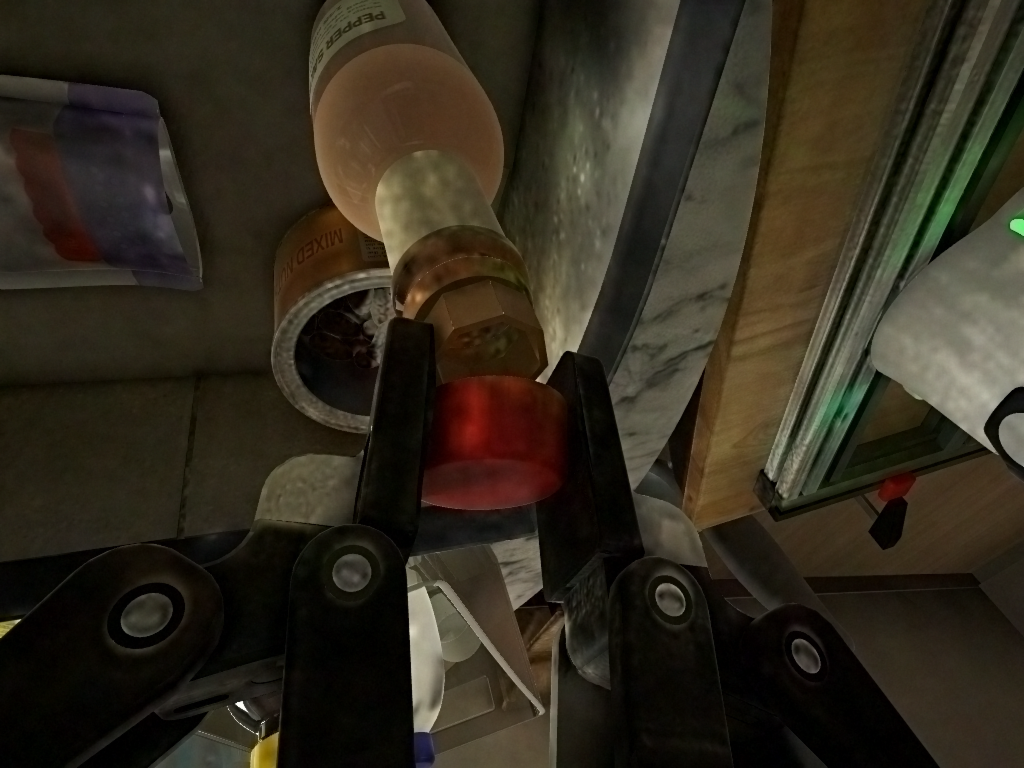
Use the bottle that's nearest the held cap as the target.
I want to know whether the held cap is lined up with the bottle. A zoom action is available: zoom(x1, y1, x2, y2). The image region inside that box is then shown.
zoom(340, 240, 640, 540)
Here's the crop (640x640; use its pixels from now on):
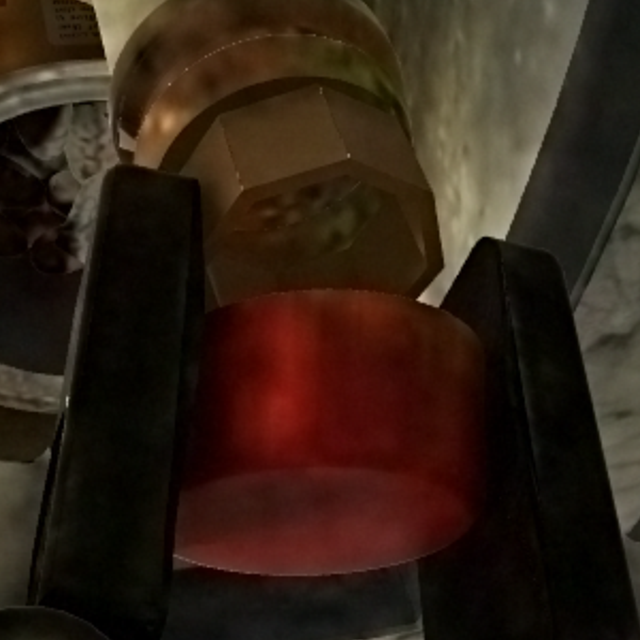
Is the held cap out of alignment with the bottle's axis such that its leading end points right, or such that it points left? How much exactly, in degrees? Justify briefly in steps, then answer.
Leading end at (319, 368)
10 mm back along its center line: (320, 485)
If it were straight, that would be at (351, 465)
The difference has a component of 37.0 px left
At about 13.52 px/mm, that's 37.0 / 13.52 = 2.7 mm
Its back end leans asin(2.7 / 10) = 16° that way, so its leading end points right
Answer: right, 16°
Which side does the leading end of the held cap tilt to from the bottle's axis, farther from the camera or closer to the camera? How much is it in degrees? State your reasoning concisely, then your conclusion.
If it were straight, the held cap would be seen about 49° from end-on
It's seen about 61° from end-on
Its back end leans 61 - 49 = 12° farther from the camera, so its leading end points closer to the camera
Answer: closer, 12°
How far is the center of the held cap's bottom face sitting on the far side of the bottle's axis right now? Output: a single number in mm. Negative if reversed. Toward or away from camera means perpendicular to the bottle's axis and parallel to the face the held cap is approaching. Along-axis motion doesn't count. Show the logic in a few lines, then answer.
Leading end at (319, 368), bottle at (322, 267)
Gap along the axis ≈ 5.1 mm
Pushed straight on, it lands at (304, 323)
Its miss has a component of 47.2 px farther from the camera
Scale that way ≈ 8.72 px/mm
Offset = 47.2 / 8.72 = 5.4 mm
Answer: +5.4
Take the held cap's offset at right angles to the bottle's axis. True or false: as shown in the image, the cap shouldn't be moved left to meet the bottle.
True
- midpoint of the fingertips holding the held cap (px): (312, 277)
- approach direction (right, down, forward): [-0.26, -0.68, 0.68]
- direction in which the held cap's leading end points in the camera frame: [-0.03, -0.85, 0.52]
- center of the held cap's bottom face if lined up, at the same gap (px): (338, 311)
